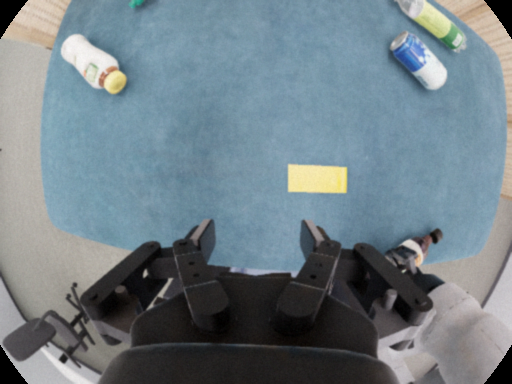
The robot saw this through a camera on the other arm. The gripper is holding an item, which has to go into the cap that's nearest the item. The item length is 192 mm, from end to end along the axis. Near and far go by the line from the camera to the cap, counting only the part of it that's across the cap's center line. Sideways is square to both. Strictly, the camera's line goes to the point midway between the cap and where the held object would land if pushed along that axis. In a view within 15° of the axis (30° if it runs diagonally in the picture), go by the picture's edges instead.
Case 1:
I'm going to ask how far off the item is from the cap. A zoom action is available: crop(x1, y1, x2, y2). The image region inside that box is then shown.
crop(370, 200, 470, 300)
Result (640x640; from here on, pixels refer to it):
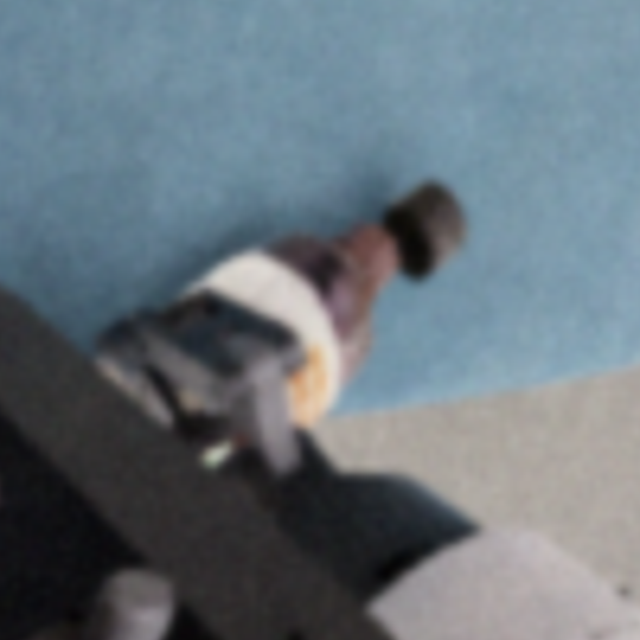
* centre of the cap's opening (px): (407, 243)
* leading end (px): (373, 249)
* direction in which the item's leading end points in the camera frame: [0.91, -0.41, 0.06]
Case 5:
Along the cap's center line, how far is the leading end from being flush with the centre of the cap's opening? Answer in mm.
Unclear at this size: about 0 to 30 mm. A closer look would settle it.
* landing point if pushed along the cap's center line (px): (396, 232)
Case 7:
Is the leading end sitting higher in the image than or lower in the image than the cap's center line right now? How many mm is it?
Unclear from this view: somewhere between 14.0 mm higher and 3.0 mm higher. A closer look or another angle would help.
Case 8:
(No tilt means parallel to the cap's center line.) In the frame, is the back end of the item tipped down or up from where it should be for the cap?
down
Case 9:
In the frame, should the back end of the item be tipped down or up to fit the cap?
up
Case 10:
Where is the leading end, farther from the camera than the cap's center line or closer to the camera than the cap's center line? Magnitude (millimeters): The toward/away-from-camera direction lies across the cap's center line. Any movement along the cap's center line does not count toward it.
Can't tell exactly from this view: somewhere between 5.0 mm closer and 13.0 mm farther. A closer look or another angle would help.
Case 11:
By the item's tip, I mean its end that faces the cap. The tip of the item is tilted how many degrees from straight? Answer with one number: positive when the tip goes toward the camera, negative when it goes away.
-7.6°
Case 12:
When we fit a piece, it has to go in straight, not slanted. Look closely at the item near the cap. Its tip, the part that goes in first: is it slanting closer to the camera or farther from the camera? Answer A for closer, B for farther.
B
